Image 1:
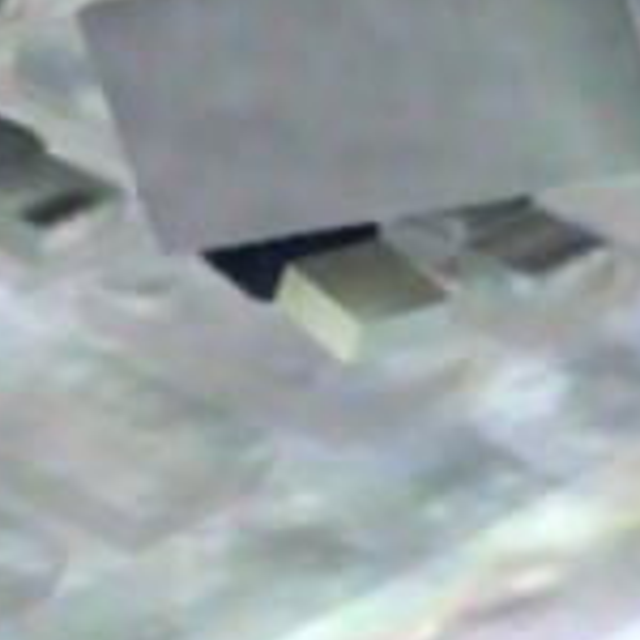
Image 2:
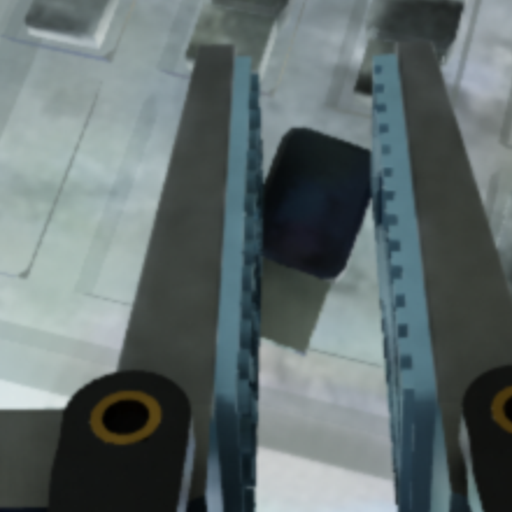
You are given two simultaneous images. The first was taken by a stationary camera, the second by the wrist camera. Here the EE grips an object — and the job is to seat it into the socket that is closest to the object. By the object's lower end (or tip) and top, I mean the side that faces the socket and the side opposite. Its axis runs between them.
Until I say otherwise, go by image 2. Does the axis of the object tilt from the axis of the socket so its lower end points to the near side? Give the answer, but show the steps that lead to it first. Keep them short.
If it were straight, the object would be seen about 23° from end-on
It's seen about 11° from end-on
Its top leans 23 - 11 = 12° to the near side, so its lower end points to the far side
Answer: No
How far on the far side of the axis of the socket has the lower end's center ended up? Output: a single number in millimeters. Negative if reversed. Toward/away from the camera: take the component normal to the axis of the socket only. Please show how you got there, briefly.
Image 2: lower end at (301, 244), socket at (351, 242)
Image 1: lower end at (283, 274), socket at (273, 311)
Let g be the gap along the axis, d the offset away from image 2's camera, and s the offset to the right in image 2
s ≈ -7.2 mm
In image 2 it looks -0.1 mm out along the axis: 0.4 g + 0.92 d + 0.04 s = -0.1
In image 1 it looks 3.4 mm out along the axis: 0.88 g + 0.16 d + 0.45 s = 3.4
Solving: g = 8.2 mm, d = -3.3 mm
Answer: -3.3
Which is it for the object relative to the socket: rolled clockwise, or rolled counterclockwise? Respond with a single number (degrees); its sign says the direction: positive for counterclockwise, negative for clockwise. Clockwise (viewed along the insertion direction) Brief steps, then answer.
Across its lower end, its midline runs from (253, 226) to (350, 261)
Matched to the socket, that would run from (251, 231) to (351, 257)
So it's rolled about 6° clockwise
Answer: -6
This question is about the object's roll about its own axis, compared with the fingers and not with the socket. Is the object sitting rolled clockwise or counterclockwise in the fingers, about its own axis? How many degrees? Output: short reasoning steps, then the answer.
Across its lower end, its midline runs from (253, 226) to (350, 261)
Square in the fingers, that would run from (249, 245) to (353, 243)
So it's rolled about 21° clockwise
Answer: Clockwise, 21 degrees
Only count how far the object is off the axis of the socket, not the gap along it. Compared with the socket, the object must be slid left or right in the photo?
Right
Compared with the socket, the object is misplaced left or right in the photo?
Left
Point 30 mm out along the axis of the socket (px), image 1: (299, 17)
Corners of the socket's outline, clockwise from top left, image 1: (63, 276), (204, 212), (485, 346), (347, 416)
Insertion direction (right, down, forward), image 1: [-0.09, 0.88, 0.46]
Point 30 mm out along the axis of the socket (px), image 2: (348, 147)
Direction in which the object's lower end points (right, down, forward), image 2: [0.01, 0.28, 0.96]
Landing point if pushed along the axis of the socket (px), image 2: (304, 266)
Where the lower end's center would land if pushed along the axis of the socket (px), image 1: (276, 352)
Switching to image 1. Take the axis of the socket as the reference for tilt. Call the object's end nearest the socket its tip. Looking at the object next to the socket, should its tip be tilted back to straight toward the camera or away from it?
Its tip should be tilted back toward the camera.
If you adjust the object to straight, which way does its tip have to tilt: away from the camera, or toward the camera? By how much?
Toward the camera, 4 degrees
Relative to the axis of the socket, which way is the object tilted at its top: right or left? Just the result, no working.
Right
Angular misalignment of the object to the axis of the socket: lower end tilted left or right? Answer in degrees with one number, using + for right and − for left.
-12
